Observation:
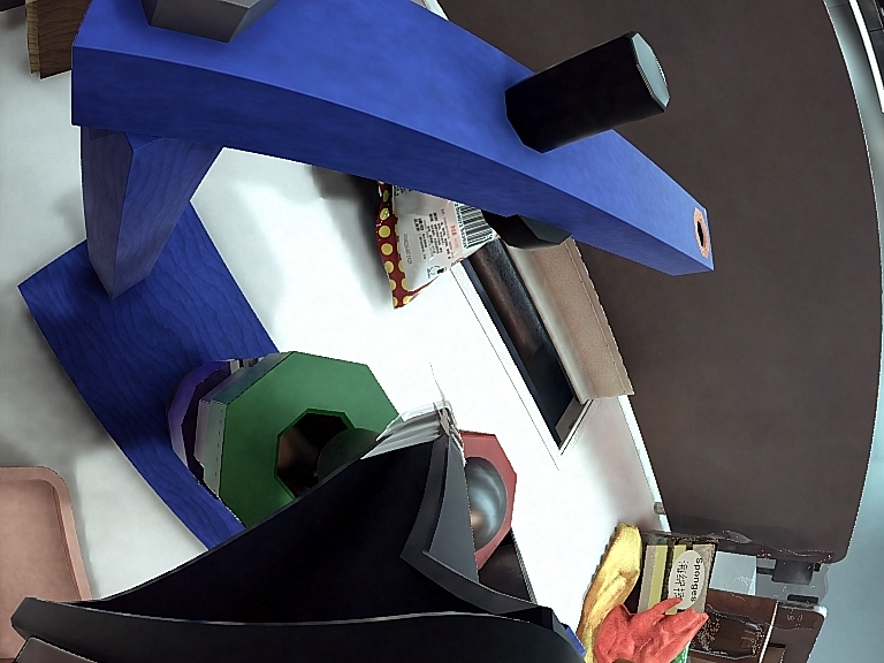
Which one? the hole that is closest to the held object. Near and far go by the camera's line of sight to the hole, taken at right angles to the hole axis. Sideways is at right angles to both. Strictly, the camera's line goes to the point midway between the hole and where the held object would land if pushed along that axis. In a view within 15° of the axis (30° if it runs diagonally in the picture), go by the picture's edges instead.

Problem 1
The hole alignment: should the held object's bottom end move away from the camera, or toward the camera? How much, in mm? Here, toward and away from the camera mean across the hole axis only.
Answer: toward, 8.3 mm
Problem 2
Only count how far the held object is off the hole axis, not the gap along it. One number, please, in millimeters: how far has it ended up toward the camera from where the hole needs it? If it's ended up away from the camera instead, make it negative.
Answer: -8.3 mm
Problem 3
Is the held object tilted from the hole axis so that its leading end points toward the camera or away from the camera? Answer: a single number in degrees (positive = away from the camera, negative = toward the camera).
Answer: +0.5
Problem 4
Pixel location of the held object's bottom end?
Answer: (347, 465)
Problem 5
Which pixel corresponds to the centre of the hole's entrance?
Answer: (320, 458)
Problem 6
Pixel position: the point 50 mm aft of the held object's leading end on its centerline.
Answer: (459, 504)
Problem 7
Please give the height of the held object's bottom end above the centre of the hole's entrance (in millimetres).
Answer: 2.2 mm
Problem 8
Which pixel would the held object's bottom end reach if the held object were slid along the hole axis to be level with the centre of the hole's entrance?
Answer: (343, 464)
